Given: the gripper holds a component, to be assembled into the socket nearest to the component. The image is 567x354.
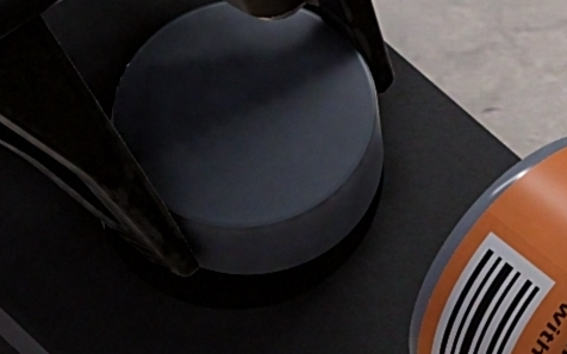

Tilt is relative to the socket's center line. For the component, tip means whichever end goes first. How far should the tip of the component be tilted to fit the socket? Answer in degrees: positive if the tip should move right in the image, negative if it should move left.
+2°

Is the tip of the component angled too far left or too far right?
Too far left

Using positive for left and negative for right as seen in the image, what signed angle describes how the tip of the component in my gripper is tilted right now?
2°

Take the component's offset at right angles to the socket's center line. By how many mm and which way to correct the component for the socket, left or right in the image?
3.2 mm left

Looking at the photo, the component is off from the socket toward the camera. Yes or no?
Yes

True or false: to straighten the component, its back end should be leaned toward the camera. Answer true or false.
true

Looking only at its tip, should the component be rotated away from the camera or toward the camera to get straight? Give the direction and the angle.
Away from the camera, 5°

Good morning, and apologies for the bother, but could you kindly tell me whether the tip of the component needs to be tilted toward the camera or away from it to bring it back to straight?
Away
